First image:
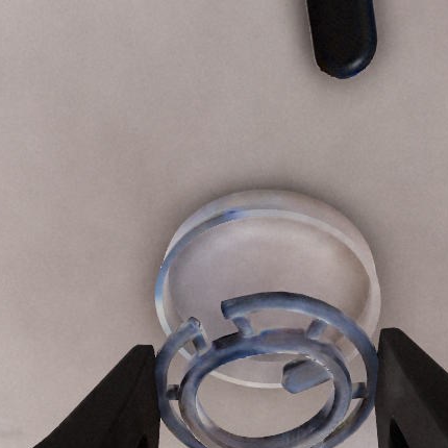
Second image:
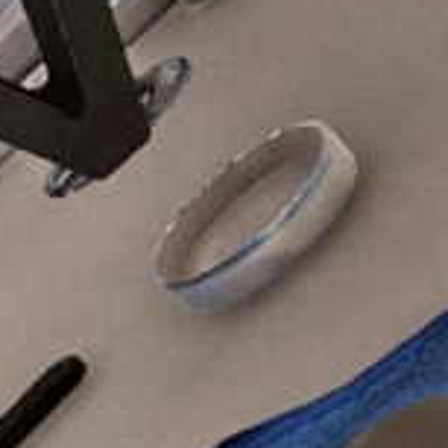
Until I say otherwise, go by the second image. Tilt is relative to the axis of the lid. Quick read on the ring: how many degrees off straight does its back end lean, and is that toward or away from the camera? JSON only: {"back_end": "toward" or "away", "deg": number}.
{"back_end": "away", "deg": 3}
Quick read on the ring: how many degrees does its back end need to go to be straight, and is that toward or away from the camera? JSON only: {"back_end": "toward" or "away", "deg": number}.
{"back_end": "toward", "deg": 3}
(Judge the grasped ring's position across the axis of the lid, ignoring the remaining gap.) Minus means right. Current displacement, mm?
7 mm
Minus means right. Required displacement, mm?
-7 mm
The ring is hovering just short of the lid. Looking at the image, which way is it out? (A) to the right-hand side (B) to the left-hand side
B
